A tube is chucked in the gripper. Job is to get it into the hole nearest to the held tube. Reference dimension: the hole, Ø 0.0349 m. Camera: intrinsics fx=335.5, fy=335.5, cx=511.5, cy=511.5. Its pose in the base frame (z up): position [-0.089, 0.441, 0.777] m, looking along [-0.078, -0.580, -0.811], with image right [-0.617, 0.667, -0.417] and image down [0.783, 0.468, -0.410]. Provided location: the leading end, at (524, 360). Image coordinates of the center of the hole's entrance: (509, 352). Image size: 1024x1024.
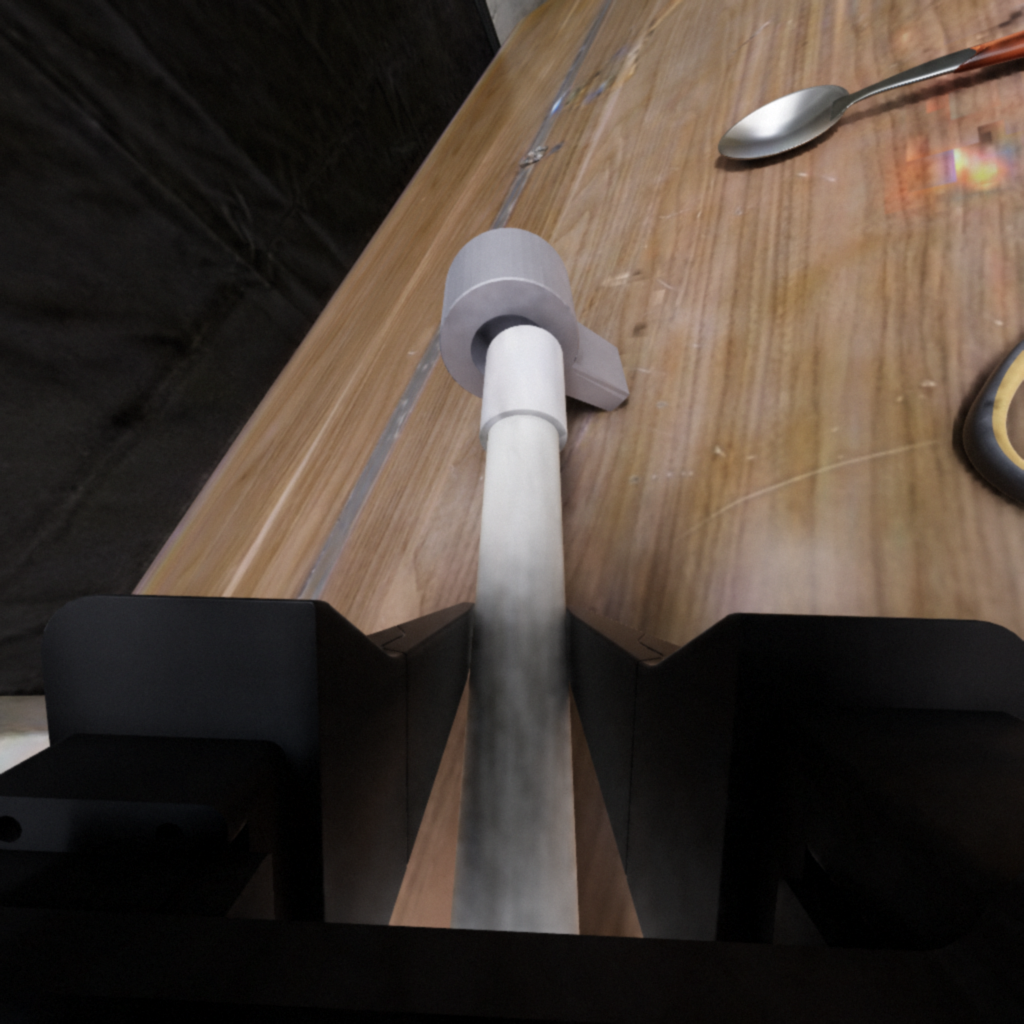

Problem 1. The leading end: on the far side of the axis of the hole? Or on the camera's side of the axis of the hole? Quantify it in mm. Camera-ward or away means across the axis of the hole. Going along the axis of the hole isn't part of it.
camera's side, 0.1 mm
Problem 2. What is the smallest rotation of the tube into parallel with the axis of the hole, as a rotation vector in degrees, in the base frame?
[0, 0, 3]
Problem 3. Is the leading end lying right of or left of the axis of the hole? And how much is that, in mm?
right, 6.4 mm
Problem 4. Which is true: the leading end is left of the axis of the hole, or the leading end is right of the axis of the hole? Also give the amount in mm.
right, 6.4 mm
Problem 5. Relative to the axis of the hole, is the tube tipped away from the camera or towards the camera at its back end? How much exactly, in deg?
away, 1°
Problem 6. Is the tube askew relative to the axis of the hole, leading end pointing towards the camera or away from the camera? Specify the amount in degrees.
towards, 1°
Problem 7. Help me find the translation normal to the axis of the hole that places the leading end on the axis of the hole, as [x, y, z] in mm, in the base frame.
[4.2, -4.3, 2.3]
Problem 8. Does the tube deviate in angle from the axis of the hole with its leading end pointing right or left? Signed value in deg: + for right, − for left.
3
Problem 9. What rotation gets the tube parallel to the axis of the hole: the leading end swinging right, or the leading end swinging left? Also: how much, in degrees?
left, 3°
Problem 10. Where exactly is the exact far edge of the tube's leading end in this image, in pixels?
(525, 390)
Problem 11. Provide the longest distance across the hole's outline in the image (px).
78 px
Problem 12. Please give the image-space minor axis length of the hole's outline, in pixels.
69 px
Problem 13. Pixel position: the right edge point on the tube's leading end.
(562, 359)
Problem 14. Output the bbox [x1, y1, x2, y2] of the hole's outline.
[470, 314, 548, 383]
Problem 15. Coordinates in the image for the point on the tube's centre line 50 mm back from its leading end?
(522, 453)
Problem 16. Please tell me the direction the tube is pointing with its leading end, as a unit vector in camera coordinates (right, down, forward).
[0.03, -0.89, 0.45]
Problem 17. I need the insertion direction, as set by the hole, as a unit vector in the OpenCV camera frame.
[-0.03, -0.89, 0.46]
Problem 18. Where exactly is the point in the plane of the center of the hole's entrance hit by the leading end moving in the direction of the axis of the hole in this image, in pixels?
(523, 351)
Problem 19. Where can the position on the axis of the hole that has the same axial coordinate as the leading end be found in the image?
(509, 361)
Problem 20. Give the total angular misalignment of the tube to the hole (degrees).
3°
